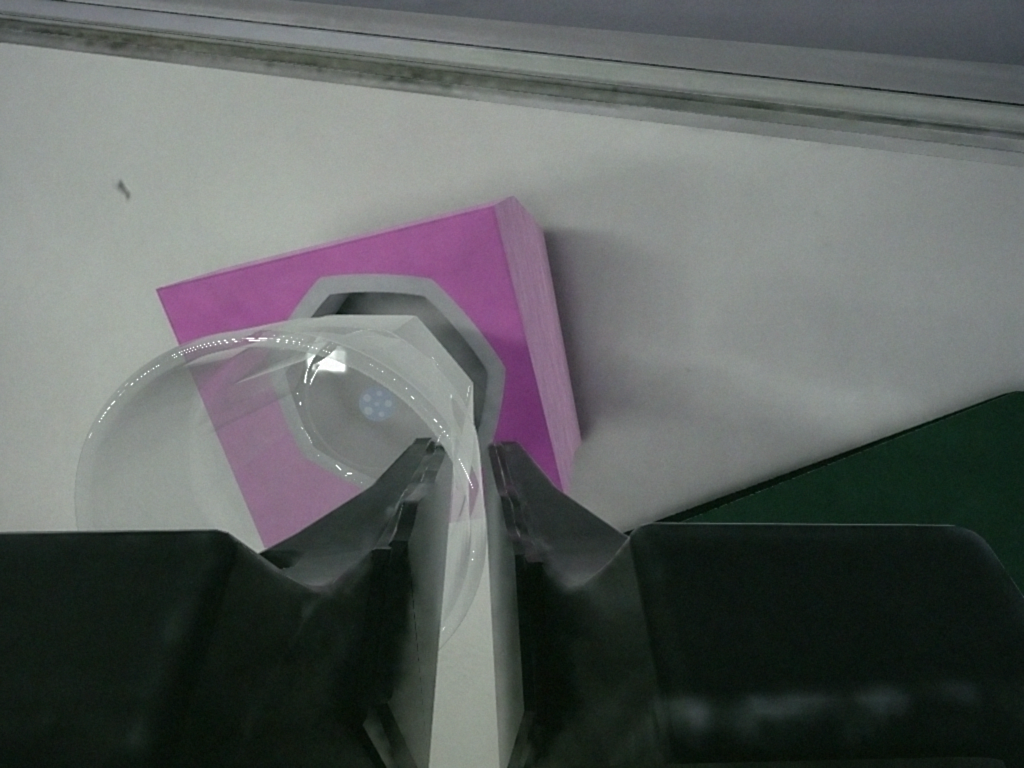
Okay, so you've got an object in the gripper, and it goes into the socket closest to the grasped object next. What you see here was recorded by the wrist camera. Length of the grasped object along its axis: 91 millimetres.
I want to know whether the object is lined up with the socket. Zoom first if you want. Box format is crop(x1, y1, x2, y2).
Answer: crop(70, 110, 600, 640)
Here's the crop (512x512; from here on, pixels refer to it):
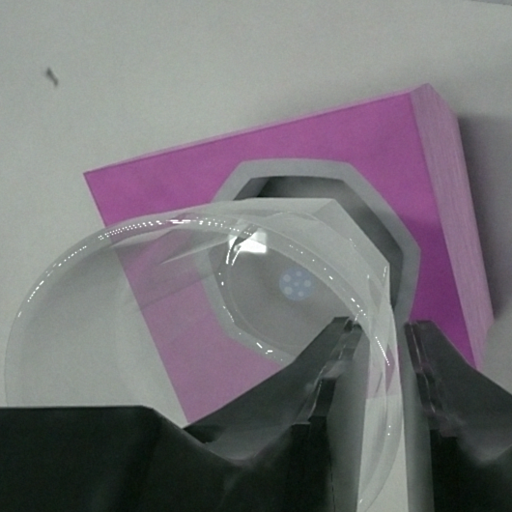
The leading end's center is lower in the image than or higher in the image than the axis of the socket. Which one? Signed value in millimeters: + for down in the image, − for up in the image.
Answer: +0.9
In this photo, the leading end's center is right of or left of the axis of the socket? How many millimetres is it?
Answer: right, 0.4 mm
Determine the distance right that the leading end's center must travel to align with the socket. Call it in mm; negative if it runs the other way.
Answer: -0.4
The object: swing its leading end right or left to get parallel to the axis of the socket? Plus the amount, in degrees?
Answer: right, 7°
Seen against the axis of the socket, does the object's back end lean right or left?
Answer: right
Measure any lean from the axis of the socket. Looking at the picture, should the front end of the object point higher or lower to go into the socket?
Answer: higher
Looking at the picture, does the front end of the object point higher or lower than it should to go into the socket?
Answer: lower
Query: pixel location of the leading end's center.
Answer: (297, 282)
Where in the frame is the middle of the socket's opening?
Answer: (304, 271)
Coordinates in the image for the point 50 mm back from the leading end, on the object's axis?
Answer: (257, 337)
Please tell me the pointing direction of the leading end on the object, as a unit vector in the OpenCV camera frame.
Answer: [0.02, -0.27, 0.96]
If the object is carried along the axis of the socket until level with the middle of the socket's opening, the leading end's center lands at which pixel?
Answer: (305, 273)
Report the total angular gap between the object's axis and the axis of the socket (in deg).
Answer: 9°
